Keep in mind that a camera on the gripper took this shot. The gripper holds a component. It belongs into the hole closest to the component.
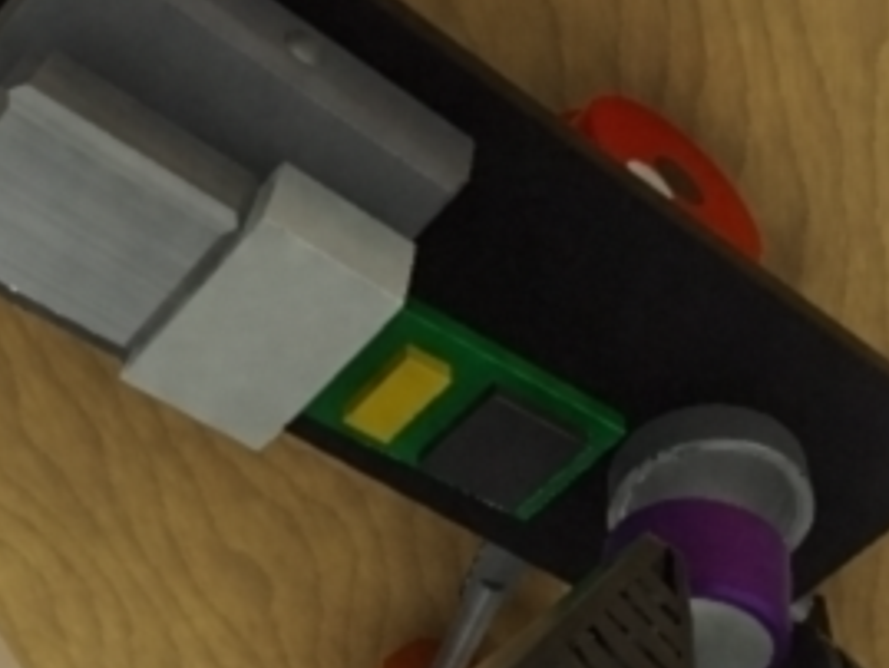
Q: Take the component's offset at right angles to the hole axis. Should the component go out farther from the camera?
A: Yes
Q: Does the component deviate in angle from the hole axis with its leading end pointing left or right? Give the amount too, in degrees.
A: right, 8 degrees
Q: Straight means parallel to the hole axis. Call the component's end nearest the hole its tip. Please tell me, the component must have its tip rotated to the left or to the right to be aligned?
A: To the left.
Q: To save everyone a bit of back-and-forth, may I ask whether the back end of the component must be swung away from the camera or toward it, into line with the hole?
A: Toward
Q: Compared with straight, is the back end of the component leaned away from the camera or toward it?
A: Away from the camera
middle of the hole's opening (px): [711, 516]
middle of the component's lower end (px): [696, 553]
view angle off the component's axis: 53 degrees
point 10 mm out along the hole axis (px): [721, 589]
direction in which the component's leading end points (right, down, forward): [0.04, -0.58, 0.81]
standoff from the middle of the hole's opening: 14.8 mm
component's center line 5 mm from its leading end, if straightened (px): [701, 596]
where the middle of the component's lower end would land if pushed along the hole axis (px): [685, 444]
